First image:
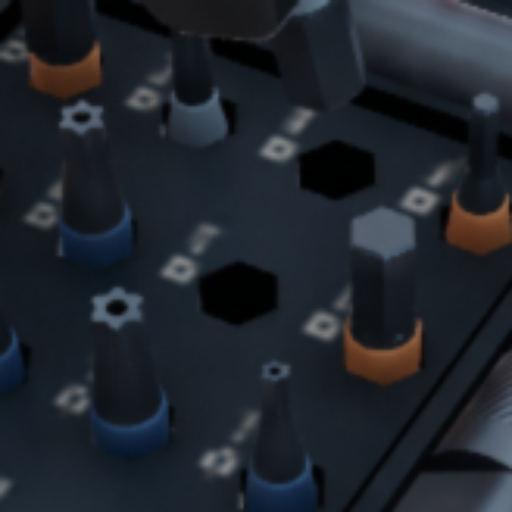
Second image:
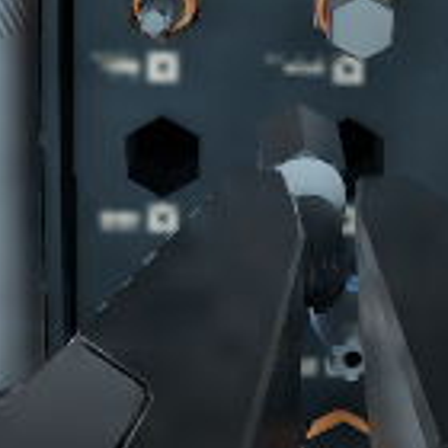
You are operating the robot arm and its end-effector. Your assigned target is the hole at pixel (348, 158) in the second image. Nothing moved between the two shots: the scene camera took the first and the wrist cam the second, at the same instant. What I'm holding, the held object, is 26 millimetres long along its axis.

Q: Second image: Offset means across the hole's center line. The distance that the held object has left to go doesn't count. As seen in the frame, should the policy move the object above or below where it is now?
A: Below

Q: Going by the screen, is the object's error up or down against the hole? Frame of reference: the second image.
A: The error is up on the screen.

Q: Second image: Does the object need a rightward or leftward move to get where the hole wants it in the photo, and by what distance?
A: Rightward, 5.6 mm

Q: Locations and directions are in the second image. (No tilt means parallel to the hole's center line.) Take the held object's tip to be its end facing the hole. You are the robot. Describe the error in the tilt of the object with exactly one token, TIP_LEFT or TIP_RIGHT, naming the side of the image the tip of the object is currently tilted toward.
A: TIP_LEFT

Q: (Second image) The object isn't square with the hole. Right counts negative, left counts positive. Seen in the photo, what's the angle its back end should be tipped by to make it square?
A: 2°

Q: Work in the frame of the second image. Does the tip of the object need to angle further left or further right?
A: Further right

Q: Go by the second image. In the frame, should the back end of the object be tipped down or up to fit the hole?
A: up

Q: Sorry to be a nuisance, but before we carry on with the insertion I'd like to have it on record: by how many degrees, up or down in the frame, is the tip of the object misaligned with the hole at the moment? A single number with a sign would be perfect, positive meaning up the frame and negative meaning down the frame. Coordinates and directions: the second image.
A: +12°

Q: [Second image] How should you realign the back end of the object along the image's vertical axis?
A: Tilt it up
